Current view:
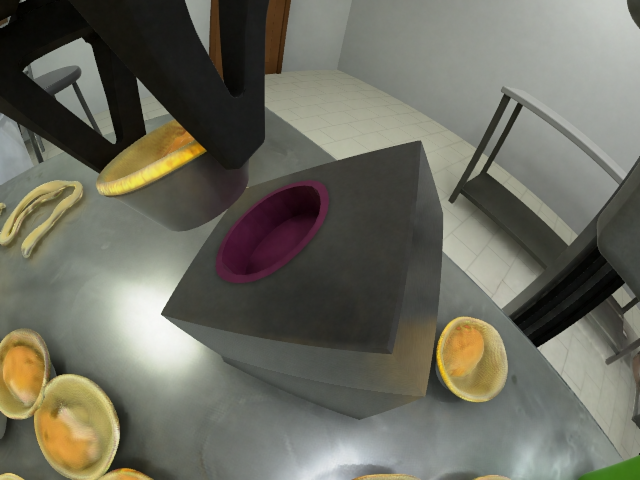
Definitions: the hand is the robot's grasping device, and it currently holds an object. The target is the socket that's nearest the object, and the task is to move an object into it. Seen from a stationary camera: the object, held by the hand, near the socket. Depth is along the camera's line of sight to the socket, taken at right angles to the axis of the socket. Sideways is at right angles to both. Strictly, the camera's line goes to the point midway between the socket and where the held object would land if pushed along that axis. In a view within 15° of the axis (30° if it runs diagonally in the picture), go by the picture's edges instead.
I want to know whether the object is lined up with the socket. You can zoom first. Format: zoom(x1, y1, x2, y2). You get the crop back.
zoom(30, 70, 400, 440)
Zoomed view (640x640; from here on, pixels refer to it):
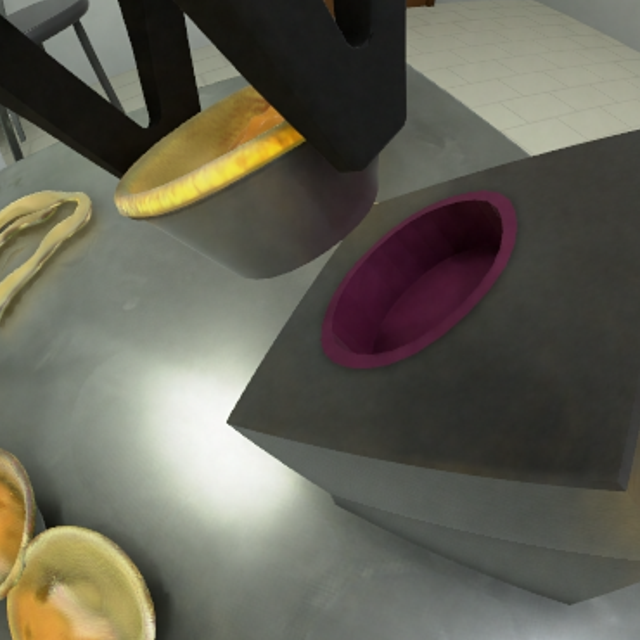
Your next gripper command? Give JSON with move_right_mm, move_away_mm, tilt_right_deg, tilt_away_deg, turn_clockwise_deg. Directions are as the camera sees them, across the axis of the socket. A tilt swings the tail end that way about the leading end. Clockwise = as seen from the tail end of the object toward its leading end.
{"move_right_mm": 10.6, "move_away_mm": 3.7, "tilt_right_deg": -10, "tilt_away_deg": 8, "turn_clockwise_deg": 0}
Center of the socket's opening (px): x=413, y=269
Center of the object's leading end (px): x=305, y=224
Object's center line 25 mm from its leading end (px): x=241, y=107
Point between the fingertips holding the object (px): x=262, y=170
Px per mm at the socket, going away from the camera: 2.2
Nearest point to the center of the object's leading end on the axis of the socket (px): x=345, y=184
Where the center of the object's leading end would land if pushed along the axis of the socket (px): x=380, y=309
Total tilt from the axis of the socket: 13 deg
